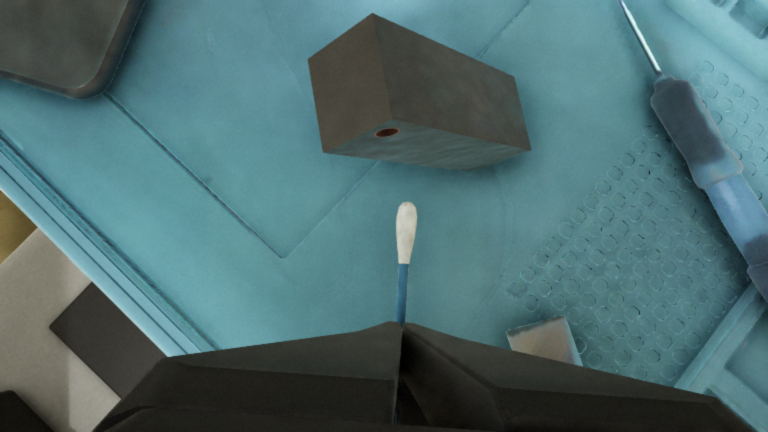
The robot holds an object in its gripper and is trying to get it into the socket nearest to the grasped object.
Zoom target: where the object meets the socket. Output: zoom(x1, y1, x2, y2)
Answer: zoom(320, 120, 560, 360)
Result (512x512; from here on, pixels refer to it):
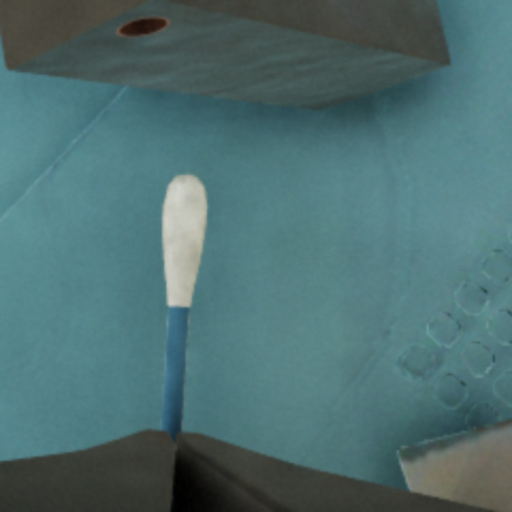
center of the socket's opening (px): (143, 27)
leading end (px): (187, 174)
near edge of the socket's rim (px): (141, 19)
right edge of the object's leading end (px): (205, 175)
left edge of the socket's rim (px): (119, 31)
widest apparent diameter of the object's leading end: 36 px
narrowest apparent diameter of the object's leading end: 7 px
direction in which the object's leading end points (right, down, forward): [0.07, -0.98, 0.17]
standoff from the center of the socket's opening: 0.0181 m
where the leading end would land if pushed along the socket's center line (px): (157, 18)
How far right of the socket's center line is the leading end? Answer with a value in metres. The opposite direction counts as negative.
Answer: 0.0018
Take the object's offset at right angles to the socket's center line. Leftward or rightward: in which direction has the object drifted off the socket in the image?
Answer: Rightward
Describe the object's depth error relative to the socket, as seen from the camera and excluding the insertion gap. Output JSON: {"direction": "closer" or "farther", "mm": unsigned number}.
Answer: {"direction": "closer", "mm": 2.0}
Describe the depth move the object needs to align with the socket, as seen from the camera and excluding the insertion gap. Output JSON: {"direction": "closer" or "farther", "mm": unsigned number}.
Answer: {"direction": "farther", "mm": 2.0}
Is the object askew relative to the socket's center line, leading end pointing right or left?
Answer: right
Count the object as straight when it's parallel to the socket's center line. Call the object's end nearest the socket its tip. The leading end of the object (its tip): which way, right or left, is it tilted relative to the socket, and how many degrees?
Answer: Right, 14°
